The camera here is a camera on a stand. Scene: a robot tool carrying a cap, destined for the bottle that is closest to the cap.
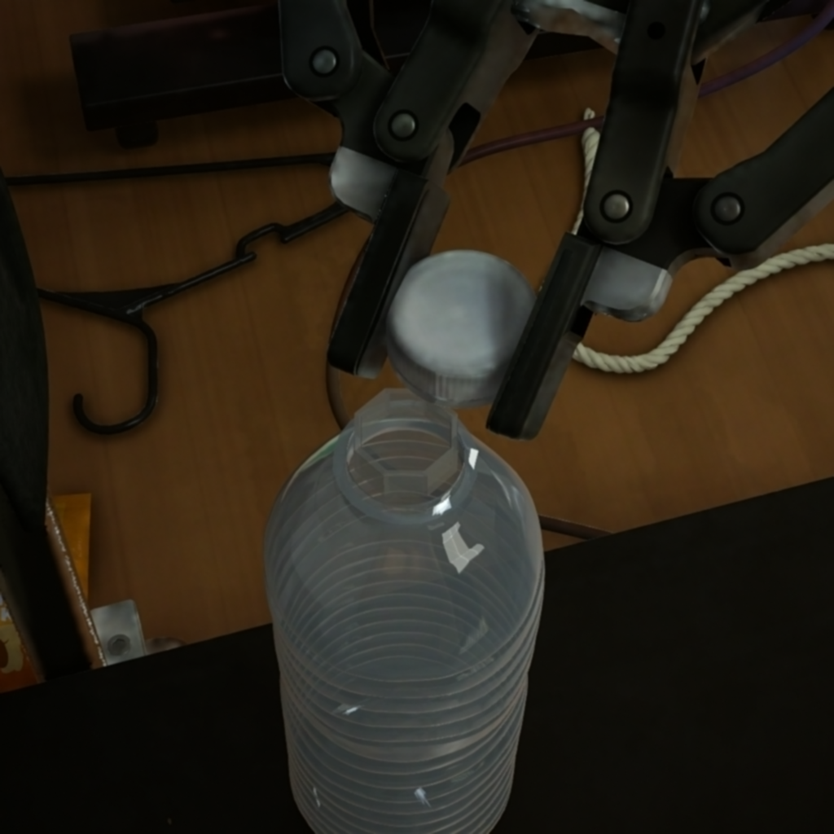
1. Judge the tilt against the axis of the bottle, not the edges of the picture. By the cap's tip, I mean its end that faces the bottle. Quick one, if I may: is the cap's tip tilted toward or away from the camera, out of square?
Away
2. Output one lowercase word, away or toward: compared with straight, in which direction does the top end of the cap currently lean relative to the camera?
toward
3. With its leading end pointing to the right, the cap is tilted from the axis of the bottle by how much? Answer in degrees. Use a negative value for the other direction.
1
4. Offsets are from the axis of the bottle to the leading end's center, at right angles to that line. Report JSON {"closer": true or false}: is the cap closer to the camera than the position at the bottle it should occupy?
{"closer": true}
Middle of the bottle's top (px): [406, 431]
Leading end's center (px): [462, 344]
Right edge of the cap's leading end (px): [537, 346]
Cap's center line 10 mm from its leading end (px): [462, 315]
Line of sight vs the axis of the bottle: 32°
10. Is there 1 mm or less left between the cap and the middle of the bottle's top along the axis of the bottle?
No
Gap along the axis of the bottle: 35.5 mm
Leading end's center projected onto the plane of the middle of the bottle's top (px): [456, 443]
